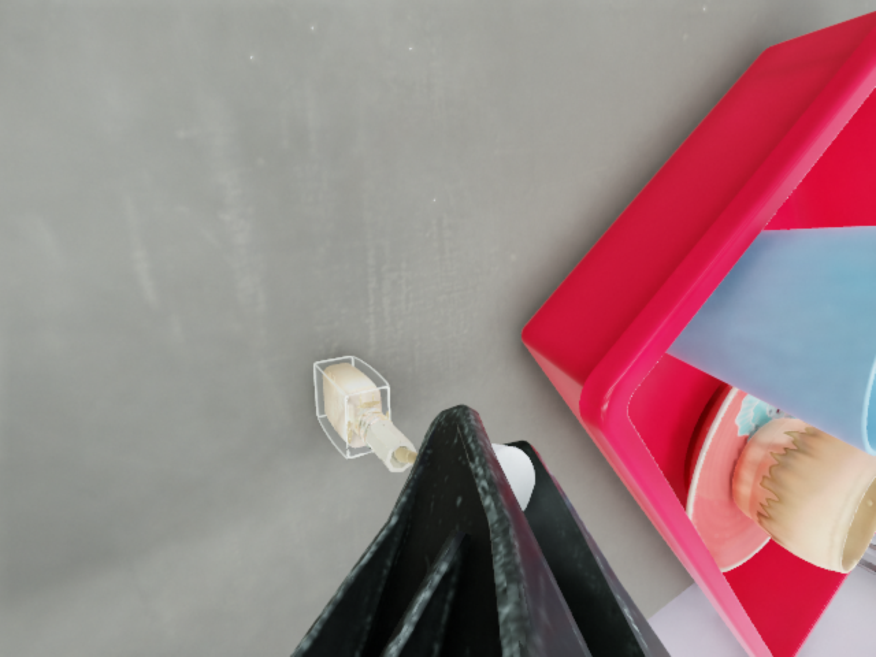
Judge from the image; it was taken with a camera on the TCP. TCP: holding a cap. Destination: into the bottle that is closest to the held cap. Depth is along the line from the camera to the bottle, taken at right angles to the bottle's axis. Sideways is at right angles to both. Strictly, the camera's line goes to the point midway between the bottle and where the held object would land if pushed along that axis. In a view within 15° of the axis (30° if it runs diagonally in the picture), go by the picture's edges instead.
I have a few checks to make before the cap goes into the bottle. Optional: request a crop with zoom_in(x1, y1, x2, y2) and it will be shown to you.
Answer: zoom_in(340, 390, 480, 530)
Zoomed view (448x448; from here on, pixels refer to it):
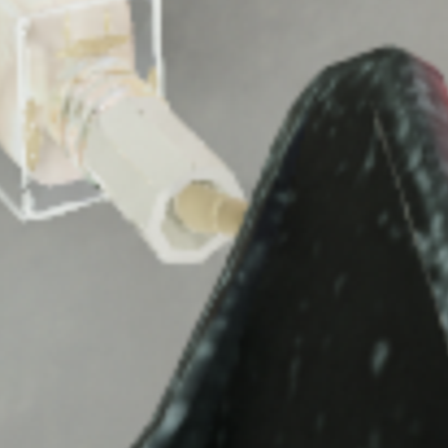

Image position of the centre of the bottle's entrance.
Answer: [196, 215]

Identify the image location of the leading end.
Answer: [182, 203]

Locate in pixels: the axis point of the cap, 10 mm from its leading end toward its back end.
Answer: [229, 216]

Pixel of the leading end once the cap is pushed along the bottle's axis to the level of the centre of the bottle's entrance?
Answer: [164, 184]

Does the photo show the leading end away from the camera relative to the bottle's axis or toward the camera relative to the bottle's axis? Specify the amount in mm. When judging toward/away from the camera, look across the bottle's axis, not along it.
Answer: Toward, 5.9 mm

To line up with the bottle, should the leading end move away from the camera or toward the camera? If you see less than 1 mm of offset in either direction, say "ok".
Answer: Away

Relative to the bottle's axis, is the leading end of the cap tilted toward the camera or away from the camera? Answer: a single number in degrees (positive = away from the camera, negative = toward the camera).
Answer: 17

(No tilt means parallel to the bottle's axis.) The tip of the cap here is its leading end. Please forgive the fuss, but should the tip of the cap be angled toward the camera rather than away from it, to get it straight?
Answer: Yes

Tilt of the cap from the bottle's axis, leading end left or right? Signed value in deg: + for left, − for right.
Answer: 14

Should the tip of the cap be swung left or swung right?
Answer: It should be swung right.
